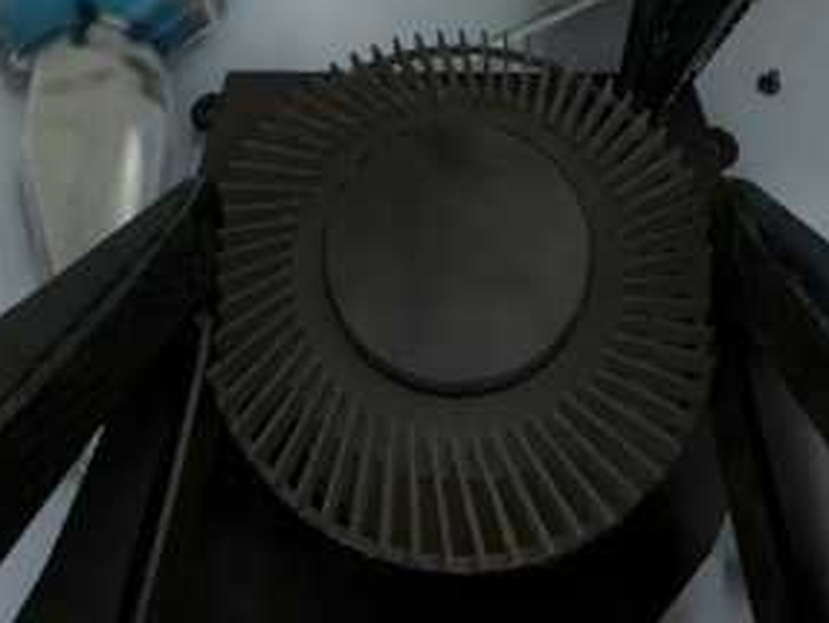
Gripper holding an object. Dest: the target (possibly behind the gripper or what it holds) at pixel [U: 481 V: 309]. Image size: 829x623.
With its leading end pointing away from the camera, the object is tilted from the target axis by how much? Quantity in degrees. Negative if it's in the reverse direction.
-2

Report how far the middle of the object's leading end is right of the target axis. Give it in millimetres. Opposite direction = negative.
-2.6

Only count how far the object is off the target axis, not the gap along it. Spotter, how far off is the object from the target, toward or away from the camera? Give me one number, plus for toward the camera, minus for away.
+2.8 mm

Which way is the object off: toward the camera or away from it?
Toward the camera, 2.8 mm.

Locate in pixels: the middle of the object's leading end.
(457, 257)

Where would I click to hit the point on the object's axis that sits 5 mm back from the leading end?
(456, 239)

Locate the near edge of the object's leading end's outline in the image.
(479, 572)

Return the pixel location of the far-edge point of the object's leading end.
(443, 49)

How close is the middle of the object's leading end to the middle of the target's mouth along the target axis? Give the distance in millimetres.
28.4 mm

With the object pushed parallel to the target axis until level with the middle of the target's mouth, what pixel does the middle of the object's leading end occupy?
(465, 330)
